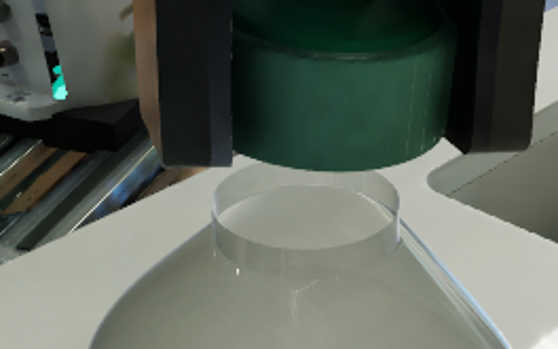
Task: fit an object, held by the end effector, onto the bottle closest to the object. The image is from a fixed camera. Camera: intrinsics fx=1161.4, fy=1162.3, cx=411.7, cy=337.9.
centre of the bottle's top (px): (306, 229)
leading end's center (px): (318, 110)
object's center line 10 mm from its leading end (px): (324, 27)
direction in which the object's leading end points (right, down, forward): [-0.11, 0.80, 0.59]
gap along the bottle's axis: 17 mm
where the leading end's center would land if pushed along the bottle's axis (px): (320, 239)
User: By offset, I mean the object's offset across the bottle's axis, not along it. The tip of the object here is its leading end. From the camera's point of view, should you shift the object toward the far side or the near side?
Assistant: The far side
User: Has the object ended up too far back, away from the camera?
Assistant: No
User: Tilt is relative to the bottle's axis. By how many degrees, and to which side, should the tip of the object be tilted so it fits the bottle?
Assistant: 4° to the right
